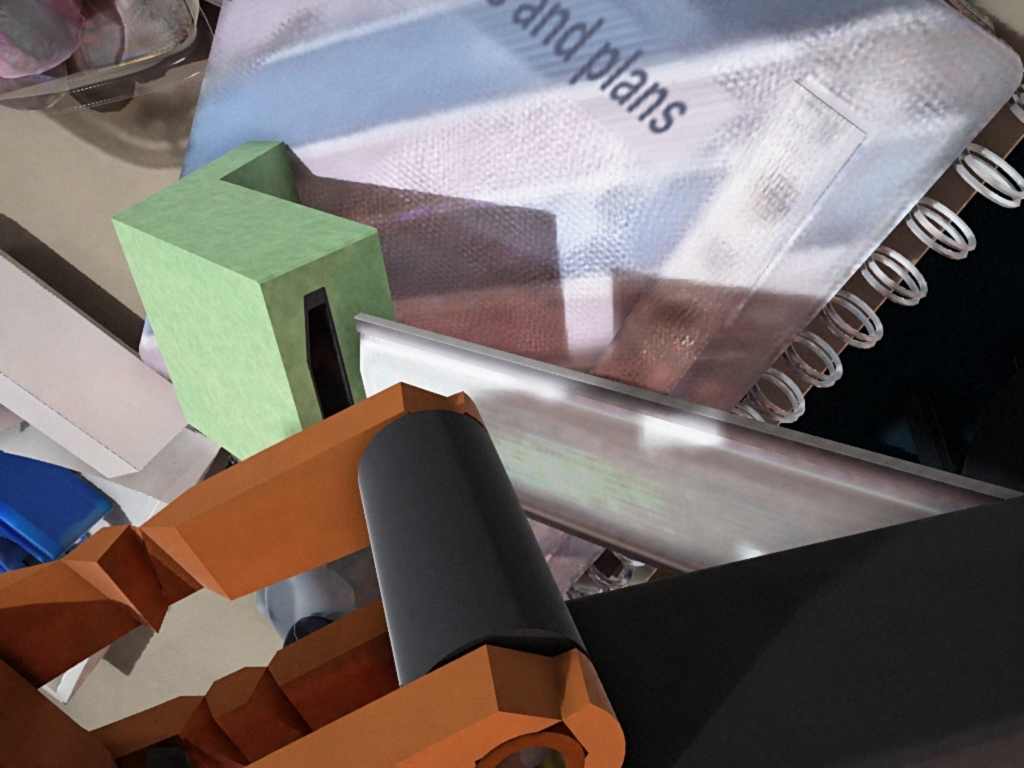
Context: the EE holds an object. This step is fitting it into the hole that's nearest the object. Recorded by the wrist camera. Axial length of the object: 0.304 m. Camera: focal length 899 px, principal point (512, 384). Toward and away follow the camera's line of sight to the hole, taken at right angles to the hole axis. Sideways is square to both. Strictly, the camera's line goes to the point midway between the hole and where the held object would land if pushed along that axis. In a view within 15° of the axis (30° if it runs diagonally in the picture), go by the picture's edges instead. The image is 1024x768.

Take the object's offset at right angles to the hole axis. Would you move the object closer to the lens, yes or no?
No
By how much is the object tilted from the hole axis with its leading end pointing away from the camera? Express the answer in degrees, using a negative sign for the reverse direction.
-5.6
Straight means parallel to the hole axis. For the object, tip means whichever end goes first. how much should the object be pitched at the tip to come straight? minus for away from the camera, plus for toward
-5.6°
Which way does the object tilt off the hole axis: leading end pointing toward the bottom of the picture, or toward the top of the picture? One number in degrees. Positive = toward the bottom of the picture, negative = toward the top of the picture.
+6.3
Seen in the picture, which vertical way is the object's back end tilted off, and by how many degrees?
Up, 6.3°
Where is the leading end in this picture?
(373, 395)
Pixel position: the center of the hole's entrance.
(333, 390)
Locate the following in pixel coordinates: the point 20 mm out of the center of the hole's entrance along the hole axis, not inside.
(399, 425)
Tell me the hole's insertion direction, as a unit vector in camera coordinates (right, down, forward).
[-0.70, -0.30, 0.65]
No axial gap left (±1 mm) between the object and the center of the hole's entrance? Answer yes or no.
No
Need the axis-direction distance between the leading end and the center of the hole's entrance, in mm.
14 mm
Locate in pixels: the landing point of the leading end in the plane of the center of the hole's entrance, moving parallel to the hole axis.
(328, 372)
